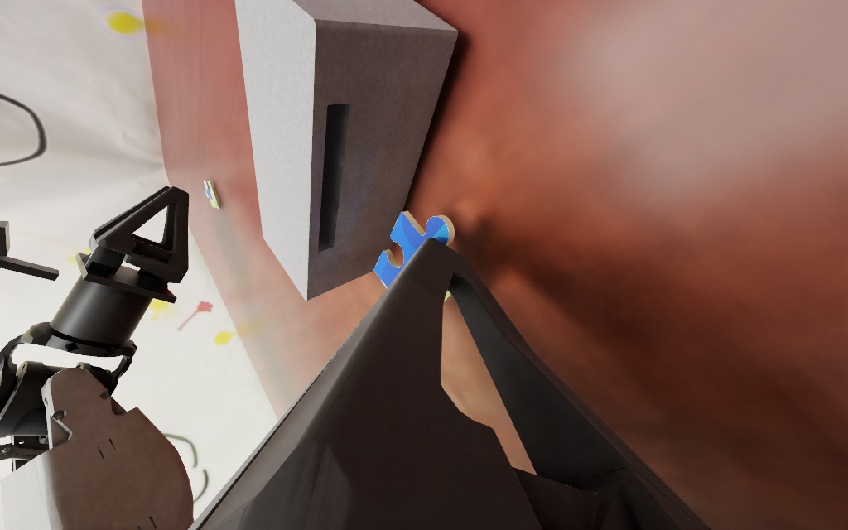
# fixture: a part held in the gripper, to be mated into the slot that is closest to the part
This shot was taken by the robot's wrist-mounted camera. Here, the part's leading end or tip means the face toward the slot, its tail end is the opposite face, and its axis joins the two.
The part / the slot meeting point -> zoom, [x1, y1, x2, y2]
[240, 30, 590, 380]
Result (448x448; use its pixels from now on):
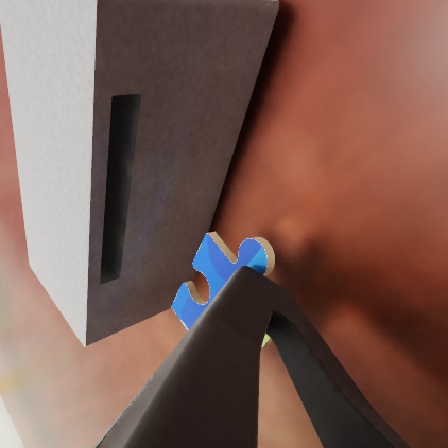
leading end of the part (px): (190, 271)
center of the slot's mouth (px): (116, 206)
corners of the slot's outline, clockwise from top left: (111, 96), (141, 93), (119, 277), (99, 285)
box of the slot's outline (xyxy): [99, 93, 141, 285]
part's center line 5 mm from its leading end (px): (201, 285)
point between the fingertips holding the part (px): (226, 325)
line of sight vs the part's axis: 62.7°
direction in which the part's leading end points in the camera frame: [-0.58, -0.74, 0.35]
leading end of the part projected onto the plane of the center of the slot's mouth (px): (161, 237)

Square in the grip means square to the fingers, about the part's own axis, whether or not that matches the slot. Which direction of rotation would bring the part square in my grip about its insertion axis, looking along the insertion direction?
Clockwise

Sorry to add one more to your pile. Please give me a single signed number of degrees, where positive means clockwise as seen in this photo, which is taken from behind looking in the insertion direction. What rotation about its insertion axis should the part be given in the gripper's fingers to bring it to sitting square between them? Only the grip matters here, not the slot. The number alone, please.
14.5

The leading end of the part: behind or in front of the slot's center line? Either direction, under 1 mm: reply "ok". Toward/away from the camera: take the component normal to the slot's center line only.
behind

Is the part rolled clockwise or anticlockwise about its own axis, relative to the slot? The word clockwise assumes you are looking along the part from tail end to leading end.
clockwise

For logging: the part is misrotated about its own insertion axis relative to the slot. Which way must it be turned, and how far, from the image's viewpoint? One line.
counterclockwise 7.4 degrees

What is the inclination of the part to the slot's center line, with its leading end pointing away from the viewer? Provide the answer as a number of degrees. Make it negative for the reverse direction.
-0.2

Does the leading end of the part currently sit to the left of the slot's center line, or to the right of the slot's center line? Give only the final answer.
right

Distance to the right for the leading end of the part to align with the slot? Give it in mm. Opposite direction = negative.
-3.5
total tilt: 3.5°
